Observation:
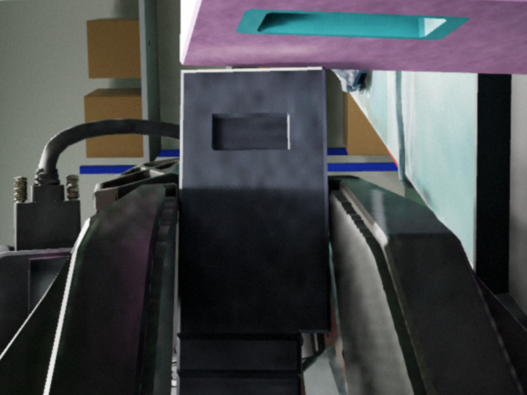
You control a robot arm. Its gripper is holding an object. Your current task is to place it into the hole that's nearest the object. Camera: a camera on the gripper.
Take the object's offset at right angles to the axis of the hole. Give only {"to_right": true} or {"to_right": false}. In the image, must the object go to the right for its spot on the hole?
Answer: {"to_right": true}
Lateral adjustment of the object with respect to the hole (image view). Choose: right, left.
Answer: Right
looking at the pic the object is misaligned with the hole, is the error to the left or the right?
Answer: to the left
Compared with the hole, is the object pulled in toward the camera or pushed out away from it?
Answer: Pushed out
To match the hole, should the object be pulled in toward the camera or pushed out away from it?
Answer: Pulled in
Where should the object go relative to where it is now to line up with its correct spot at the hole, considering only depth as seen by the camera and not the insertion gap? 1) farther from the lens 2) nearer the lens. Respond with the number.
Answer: 2
